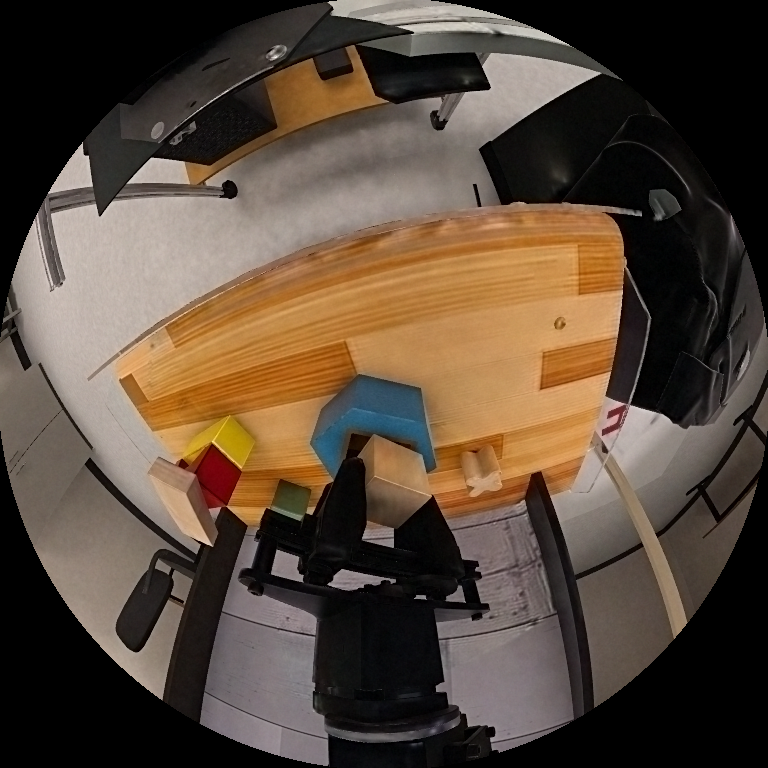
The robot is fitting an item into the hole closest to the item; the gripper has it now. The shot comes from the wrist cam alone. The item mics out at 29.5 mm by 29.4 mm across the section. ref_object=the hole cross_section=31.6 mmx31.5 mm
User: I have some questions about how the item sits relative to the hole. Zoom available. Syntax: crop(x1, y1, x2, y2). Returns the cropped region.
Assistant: crop(330, 410, 480, 560)
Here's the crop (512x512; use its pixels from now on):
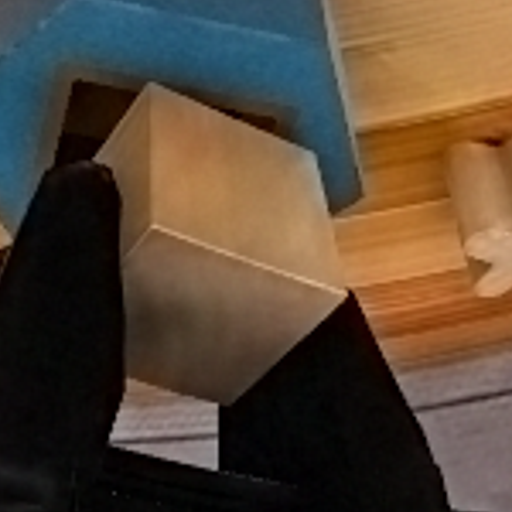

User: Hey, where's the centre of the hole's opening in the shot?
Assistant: (153, 165)

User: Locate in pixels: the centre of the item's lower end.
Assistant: (184, 180)

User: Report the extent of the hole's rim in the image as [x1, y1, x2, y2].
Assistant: [43, 78, 278, 236]

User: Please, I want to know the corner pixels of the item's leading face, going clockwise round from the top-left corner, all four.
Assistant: (149, 77), (315, 151), (214, 265), (58, 206)

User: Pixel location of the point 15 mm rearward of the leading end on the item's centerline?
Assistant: (189, 250)

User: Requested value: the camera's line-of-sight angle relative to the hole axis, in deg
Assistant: 49.4

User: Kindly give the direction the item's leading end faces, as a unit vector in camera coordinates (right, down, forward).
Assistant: [-0.04, -0.43, 0.90]

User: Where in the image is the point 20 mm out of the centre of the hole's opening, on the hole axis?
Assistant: (147, 267)

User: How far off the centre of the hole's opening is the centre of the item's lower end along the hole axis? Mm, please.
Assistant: 5 mm

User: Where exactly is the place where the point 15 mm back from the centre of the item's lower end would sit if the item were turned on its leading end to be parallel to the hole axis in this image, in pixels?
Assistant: (182, 259)

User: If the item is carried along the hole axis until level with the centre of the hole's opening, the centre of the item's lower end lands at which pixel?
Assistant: (185, 159)

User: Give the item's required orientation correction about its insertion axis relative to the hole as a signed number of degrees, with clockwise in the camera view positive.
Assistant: -16.6°

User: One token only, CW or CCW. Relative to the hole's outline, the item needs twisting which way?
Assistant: CCW

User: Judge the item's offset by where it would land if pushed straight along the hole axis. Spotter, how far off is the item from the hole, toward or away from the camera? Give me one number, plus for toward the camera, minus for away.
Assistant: +2 mm

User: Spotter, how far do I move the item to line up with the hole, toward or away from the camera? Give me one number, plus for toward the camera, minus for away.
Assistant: -2 mm

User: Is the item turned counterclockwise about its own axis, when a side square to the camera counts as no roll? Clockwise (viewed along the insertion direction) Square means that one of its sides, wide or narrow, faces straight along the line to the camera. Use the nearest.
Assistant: no

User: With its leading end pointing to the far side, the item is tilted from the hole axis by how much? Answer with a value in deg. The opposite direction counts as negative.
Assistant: +7.8

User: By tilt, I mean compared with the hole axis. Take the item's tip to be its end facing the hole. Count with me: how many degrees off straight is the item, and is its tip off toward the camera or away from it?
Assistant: 7.8 degrees, away from the camera.

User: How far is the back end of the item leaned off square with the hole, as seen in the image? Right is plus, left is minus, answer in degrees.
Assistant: 3.4°

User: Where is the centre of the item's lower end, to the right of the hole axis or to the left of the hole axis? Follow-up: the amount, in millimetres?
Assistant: 5 mm right

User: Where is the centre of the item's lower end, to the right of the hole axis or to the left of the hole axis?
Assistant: right
